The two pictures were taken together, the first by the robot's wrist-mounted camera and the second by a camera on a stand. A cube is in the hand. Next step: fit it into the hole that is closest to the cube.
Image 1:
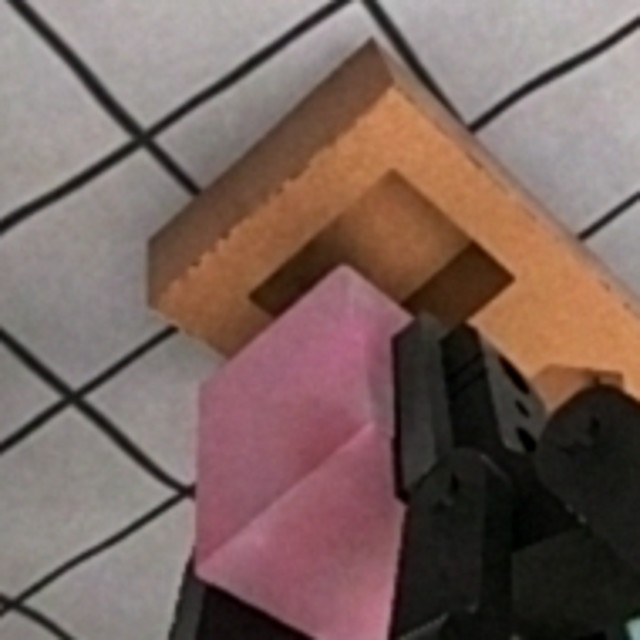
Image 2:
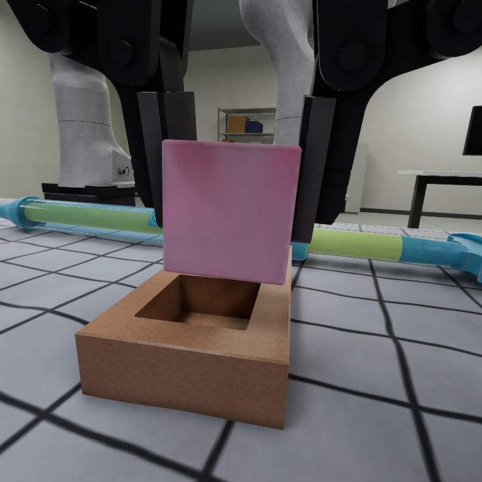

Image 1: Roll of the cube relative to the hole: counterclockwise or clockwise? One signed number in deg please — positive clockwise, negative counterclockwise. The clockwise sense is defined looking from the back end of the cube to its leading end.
-1
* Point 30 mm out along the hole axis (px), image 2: [206, 214]
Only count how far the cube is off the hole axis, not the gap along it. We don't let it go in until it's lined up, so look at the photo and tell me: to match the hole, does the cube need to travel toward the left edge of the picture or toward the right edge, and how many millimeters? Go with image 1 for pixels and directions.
Toward the right edge, 11.7 mm
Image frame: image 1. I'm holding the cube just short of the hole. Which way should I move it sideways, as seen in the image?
Right.
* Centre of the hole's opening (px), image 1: [385, 288]
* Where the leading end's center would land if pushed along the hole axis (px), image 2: [233, 306]
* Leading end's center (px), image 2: [234, 257]
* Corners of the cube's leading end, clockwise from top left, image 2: [162, 272], [201, 238], [287, 247], [285, 287]
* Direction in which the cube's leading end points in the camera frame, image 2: [-0.06, 0.96, 0.28]
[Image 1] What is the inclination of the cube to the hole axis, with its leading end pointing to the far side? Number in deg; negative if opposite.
1
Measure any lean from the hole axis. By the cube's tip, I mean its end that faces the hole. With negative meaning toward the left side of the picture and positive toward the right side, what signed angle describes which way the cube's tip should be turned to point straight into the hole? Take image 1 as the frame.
-3°
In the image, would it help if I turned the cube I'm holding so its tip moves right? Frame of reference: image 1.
No
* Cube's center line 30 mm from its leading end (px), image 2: [239, 161]
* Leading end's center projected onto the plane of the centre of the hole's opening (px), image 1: [325, 312]
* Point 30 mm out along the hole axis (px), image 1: [426, 407]
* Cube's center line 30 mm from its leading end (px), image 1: [369, 529]
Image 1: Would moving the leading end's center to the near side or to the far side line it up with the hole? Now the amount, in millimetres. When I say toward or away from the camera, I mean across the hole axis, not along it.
Near side, 1.2 mm
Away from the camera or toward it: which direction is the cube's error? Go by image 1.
Away from the camera.
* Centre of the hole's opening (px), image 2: [206, 296]
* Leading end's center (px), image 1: [342, 378]
